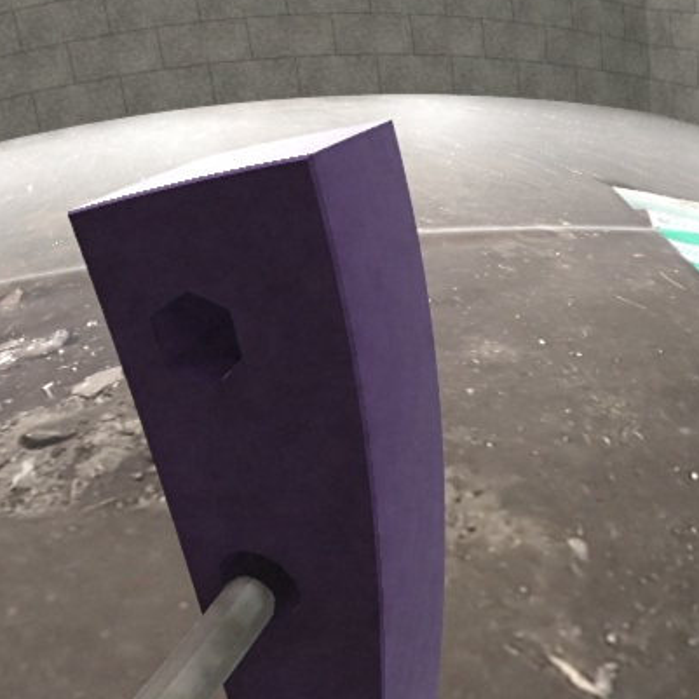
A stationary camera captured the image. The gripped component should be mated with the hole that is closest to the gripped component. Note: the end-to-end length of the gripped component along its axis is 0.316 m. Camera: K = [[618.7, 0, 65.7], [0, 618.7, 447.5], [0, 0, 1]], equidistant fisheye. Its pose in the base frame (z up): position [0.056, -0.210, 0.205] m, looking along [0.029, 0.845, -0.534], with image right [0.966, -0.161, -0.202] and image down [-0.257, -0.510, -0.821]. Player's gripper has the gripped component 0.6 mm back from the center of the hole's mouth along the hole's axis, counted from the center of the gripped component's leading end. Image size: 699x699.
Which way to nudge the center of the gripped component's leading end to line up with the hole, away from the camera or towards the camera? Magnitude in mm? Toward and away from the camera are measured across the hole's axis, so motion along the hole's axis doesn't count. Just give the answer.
0 mm
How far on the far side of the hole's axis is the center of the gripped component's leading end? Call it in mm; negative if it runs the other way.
0
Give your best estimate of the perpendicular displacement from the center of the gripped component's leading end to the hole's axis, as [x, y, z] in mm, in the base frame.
[-0.1, 0.1, -0.2]
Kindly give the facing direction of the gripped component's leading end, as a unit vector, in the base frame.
[0.78, 0.62, 0.06]
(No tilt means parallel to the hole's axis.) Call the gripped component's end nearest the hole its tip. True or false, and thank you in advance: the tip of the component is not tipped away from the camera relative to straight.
True
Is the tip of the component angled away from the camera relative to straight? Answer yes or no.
no
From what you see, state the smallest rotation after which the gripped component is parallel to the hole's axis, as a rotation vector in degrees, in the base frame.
[-2, 3, 2]
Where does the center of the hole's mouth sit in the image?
[258, 586]
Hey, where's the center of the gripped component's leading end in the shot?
[257, 588]
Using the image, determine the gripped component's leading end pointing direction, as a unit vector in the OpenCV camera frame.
[0.65, -0.56, 0.51]
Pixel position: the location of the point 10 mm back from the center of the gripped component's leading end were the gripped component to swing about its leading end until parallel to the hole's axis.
[220, 640]
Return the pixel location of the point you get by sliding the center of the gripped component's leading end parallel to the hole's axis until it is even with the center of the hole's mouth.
[259, 585]
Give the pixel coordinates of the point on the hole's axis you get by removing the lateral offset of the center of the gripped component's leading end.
[256, 589]
